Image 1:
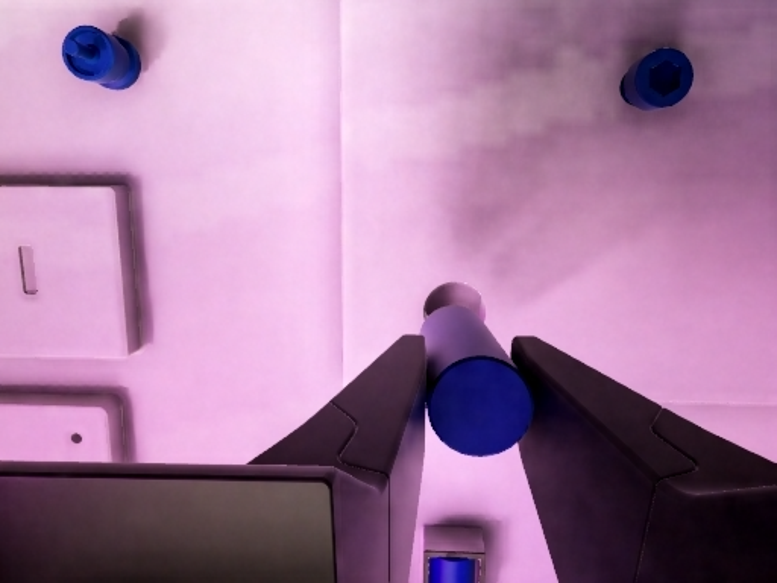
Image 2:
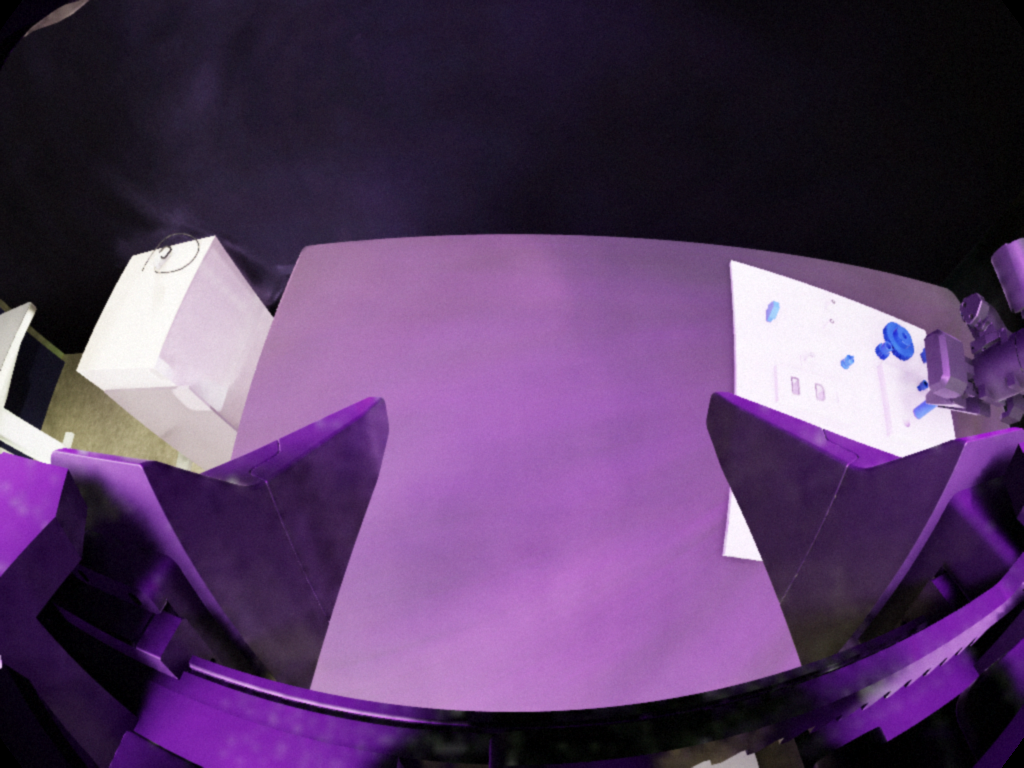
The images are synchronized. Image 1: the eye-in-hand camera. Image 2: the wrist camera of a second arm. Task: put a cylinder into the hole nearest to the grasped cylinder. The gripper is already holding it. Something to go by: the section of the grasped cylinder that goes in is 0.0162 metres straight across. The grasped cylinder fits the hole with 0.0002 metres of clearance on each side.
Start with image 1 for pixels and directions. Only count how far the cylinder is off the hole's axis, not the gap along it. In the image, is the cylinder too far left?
Yes
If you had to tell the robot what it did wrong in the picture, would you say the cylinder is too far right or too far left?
I'd say it's too far left.
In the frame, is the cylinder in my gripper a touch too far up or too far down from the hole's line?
down
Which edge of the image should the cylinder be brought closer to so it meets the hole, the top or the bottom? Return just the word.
top
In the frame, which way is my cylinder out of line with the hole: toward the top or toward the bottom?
bottom
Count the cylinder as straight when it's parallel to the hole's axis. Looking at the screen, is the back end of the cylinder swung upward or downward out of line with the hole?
upward
